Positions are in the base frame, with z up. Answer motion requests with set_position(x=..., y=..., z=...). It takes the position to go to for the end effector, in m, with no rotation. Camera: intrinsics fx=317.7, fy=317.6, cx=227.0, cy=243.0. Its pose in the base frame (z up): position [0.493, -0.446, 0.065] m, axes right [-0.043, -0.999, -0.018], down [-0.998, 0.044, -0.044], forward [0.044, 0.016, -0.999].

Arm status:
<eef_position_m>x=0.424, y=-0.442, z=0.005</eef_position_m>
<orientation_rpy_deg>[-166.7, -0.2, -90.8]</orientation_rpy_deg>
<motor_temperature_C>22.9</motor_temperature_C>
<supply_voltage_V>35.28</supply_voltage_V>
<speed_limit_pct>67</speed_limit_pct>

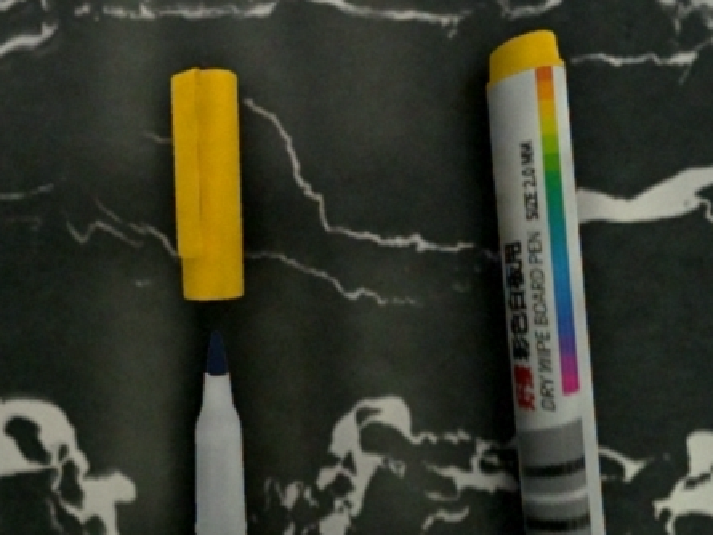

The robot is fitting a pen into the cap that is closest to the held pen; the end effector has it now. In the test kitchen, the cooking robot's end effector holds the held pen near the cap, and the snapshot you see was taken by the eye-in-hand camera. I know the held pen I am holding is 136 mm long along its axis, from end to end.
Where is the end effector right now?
x=0.424, y=-0.442, z=0.005
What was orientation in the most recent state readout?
[-166.7, -0.2, -90.8]
